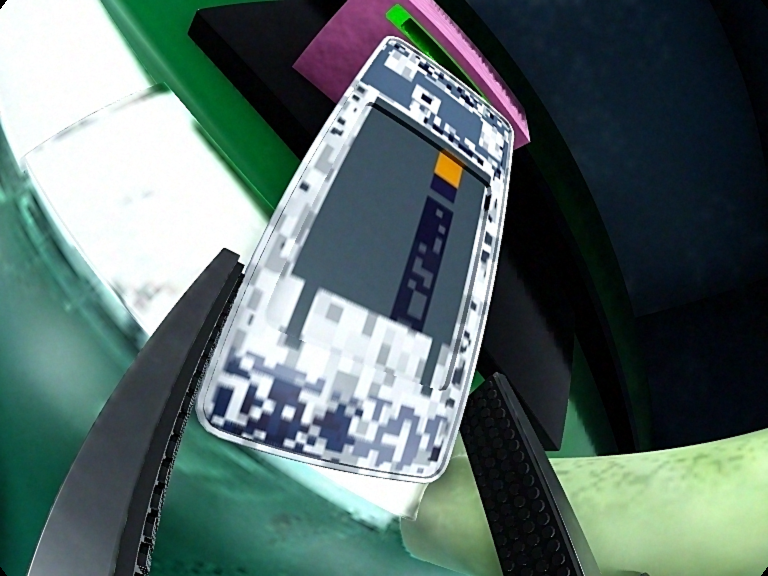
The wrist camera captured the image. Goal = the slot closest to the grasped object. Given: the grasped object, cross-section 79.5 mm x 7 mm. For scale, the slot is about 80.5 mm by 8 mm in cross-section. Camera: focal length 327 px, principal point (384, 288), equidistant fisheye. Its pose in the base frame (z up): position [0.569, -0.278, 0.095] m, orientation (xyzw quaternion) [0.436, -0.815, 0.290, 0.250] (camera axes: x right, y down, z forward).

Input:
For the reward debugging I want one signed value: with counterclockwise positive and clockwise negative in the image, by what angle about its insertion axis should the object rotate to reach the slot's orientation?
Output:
-10°
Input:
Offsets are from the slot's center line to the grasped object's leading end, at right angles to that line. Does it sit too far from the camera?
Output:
No.
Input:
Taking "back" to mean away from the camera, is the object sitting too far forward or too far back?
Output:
too far forward
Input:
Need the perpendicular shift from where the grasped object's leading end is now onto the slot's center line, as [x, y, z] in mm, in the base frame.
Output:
[-1.0, -0.5, -2.2]
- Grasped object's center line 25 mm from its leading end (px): (444, 110)
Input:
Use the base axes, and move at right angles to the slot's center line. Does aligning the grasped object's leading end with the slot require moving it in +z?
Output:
No
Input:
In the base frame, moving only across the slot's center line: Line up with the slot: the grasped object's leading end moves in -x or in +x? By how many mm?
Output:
1.0 mm -x
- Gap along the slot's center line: 20.0 mm
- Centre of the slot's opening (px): (455, 75)
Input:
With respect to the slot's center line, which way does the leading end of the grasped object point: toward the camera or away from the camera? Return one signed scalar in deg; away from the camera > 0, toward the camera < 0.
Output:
-14
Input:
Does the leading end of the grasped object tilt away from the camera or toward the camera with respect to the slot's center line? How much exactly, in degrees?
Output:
14° toward
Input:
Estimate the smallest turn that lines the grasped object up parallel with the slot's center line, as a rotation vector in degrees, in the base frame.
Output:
[10, 5, -8]
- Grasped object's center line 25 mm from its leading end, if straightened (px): (448, 99)
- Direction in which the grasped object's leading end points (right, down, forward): [0.30, -0.90, 0.32]
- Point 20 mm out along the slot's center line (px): (452, 86)
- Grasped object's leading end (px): (453, 82)
